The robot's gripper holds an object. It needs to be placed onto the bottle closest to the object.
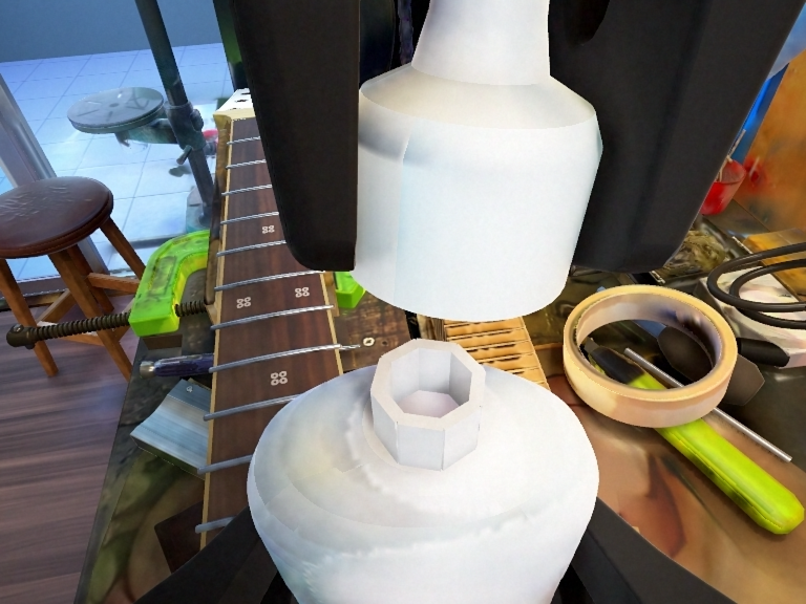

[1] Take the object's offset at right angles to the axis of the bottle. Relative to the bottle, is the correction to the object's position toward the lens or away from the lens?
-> Away from the lens

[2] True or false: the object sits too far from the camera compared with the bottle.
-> False

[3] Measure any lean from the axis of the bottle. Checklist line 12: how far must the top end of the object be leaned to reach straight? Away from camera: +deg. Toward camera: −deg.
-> -10.3°

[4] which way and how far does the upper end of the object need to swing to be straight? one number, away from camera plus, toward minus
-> -10.3°

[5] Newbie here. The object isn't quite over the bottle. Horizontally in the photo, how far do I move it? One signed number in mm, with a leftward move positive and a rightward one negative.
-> +2.0 mm

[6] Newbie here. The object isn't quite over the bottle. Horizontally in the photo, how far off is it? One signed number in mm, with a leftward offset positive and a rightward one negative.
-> -2.0 mm

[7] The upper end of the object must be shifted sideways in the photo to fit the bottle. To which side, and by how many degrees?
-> Left, 4.9°
